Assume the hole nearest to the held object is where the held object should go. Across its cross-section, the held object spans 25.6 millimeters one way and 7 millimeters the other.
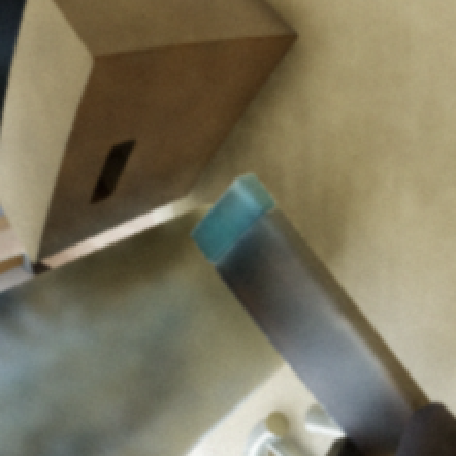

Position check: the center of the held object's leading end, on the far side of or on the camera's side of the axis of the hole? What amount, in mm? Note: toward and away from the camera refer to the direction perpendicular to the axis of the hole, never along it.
7.2 mm to the camera's side
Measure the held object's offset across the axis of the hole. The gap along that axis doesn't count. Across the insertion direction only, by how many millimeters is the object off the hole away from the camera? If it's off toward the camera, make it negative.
-7.2 mm
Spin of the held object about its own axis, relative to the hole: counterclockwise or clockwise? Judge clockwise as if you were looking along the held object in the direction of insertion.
Clockwise
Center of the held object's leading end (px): (218, 203)
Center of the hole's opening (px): (111, 173)
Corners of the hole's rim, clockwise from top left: (111, 146), (137, 138), (111, 196), (88, 205)
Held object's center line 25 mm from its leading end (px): (278, 282)
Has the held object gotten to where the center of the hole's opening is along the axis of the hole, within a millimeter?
No
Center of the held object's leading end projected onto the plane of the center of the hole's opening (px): (159, 125)
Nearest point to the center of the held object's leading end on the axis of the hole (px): (165, 251)
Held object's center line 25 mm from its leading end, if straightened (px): (279, 282)
